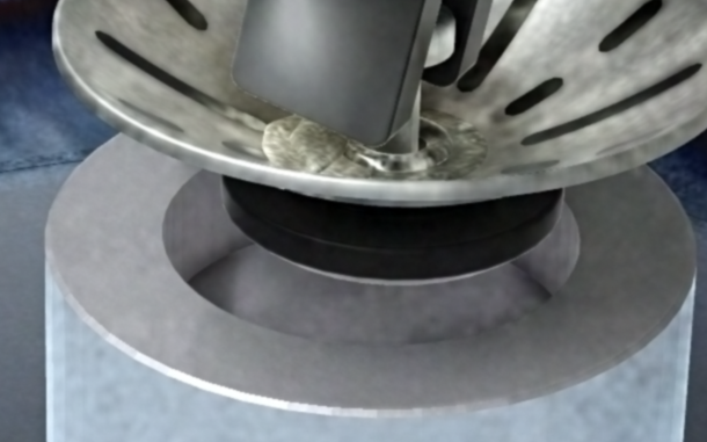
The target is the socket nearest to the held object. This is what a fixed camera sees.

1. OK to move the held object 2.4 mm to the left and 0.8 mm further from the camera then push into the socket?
No. Swing the held object's tail end 3° nearer to the camera, pivoting on its bottom. Then make that move, and guide it straight in.
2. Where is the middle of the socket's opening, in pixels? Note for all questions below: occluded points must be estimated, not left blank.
(371, 232)
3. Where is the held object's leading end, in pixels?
(391, 219)
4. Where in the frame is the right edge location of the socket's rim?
(580, 240)
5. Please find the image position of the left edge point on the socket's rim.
(162, 225)
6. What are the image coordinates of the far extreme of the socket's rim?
(375, 128)
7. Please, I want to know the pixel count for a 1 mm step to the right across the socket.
8.1
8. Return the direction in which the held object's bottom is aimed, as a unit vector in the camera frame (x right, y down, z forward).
[-0.03, 0.90, 0.44]
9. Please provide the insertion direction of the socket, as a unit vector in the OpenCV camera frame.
[-0.03, 0.87, 0.49]
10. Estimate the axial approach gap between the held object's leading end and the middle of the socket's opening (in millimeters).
2.4 mm
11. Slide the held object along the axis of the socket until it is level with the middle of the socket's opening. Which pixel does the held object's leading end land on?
(390, 236)
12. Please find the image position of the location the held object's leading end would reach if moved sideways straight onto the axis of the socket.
(371, 215)
